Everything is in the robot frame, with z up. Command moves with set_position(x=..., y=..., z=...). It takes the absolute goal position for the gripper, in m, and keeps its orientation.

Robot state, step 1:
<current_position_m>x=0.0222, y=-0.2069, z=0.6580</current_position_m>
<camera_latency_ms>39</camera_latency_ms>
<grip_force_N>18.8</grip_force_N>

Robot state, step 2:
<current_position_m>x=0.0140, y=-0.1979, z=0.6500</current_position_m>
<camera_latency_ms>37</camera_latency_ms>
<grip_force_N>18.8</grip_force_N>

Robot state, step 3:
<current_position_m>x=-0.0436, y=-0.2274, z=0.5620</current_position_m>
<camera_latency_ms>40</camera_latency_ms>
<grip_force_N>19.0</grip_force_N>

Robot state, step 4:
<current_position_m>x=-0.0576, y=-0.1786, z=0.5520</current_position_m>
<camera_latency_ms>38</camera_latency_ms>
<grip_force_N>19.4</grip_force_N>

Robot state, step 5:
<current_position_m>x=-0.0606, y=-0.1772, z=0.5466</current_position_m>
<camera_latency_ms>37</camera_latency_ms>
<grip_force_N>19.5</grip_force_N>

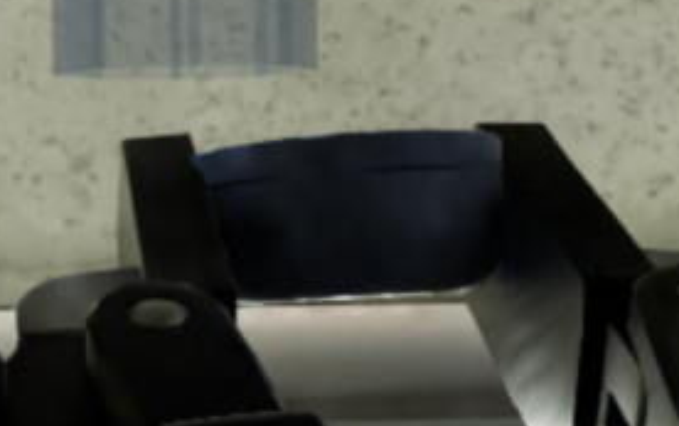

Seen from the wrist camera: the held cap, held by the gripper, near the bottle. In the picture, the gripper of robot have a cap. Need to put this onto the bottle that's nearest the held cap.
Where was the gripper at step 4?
x=-0.0576, y=-0.1786, z=0.5520
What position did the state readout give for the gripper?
x=-0.0606, y=-0.1772, z=0.5466
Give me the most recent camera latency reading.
37 ms
